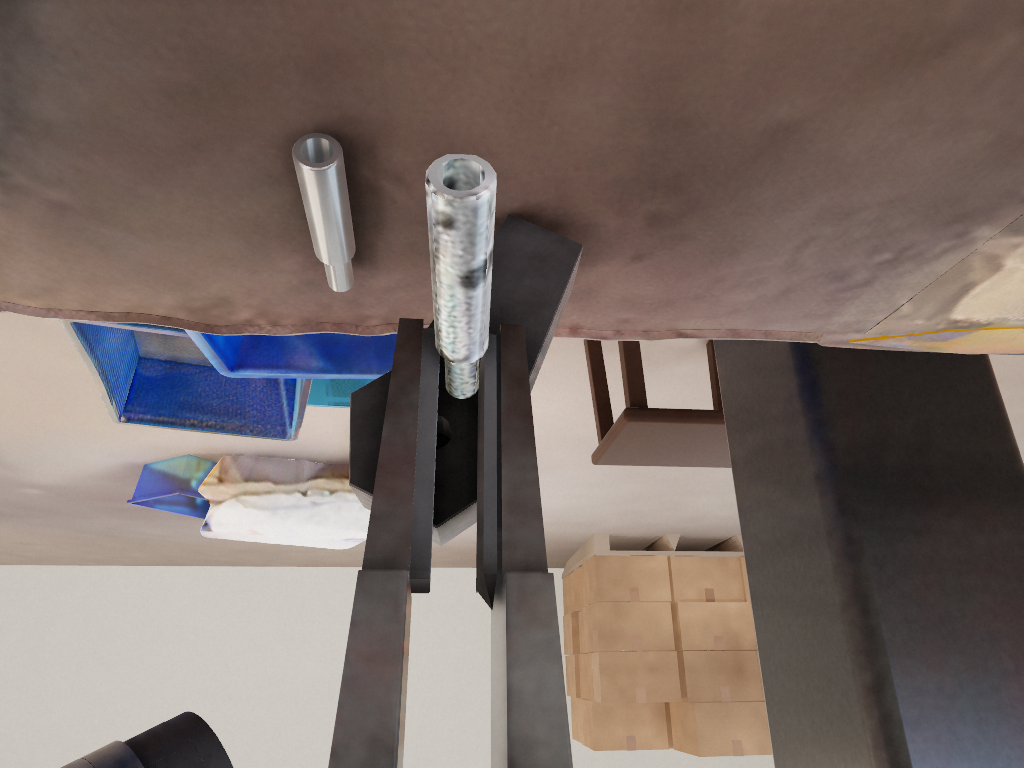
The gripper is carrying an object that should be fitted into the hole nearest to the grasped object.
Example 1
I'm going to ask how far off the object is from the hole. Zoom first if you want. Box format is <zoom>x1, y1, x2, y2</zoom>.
<zoom>380, 270, 600, 490</zoom>
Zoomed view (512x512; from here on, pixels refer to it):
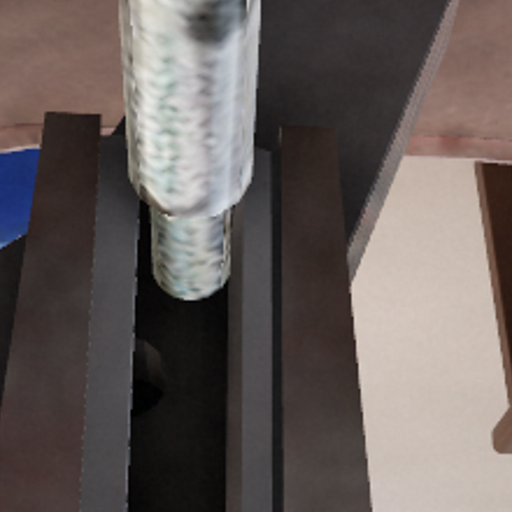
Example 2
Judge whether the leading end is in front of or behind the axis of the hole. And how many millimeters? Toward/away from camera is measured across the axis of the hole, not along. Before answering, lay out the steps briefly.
Leading end at (191, 270), hole at (123, 377)
Gap along the axis ≈ 4.4 mm
Pushed straight in, it lands at (192, 291)
Its miss has a component of 77.8 px away from the viewer
Scale that way ≈ 11.42 px/mm
Offset = 77.8 / 11.42 = 6.8 mm
So: Behind, 6.8 mm
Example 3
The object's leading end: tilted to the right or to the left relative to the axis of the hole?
Left
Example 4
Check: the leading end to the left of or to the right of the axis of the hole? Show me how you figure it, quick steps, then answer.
Leading end at (191, 270), hole at (123, 377)
Gap along the axis ≈ 4.4 mm
Pushed straight in, it lands at (192, 291)
Its miss has a component of 77.2 px to the right
Scale that way ≈ 12.28 px/mm
Offset = 77.2 / 12.28 = 6.3 mm
So: Right
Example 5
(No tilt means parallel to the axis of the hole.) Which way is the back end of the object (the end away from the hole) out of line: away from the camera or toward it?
Away from the camera
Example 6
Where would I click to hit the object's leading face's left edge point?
(152, 273)
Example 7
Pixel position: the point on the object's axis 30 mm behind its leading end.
(190, 21)
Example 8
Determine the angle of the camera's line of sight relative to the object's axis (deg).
32°
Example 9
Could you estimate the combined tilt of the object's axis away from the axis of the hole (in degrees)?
9°
